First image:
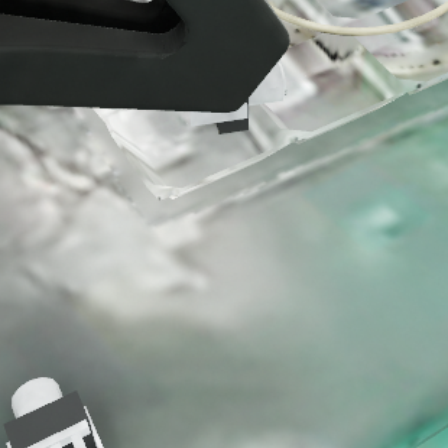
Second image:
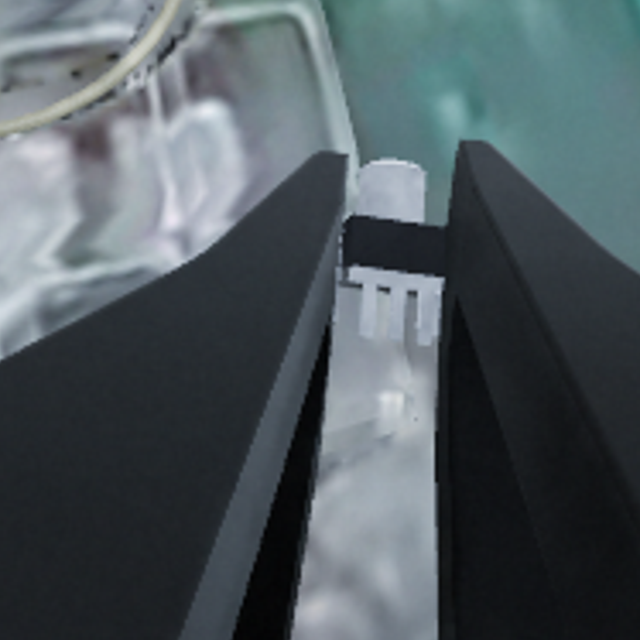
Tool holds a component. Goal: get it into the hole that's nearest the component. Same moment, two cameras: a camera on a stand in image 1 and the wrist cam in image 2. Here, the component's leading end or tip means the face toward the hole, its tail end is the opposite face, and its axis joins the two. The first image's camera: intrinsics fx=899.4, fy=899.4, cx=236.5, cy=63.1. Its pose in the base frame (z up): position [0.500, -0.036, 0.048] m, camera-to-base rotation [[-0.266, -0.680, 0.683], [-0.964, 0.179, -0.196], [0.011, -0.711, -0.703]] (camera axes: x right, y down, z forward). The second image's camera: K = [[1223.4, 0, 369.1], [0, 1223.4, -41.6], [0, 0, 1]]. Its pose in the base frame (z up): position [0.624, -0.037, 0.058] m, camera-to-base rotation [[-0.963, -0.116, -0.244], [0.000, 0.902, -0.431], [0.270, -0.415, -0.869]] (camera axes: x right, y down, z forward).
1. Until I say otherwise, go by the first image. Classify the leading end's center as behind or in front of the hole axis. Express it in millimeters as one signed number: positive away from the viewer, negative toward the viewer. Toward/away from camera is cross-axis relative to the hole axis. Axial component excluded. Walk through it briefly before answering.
The first image: leading end at (227, 109), hole at (197, 130)
The second image: leading end at (373, 266), hole at (301, 321)
Let g be the gap along the axis, d the offset away from the first image's camera, and s the offset to the right in the first image
s ≈ 4.9 mm
In the first image it looks 3.2 mm out along the axis: 0.66 g + 0.75 d - 0.02 s = 3.2
In the second image it looks 8.5 mm out along the axis: 0.27 g - 0.62 d + 0.74 s = 8.5
Solving: g = 9.3 mm, d = -3.8 mm
=> -3.8
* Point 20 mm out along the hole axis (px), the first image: (194, 43)
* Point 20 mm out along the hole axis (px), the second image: (352, 284)
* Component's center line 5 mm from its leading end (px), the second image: (388, 256)
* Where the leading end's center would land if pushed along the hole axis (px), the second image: (348, 284)
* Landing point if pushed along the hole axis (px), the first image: (227, 148)
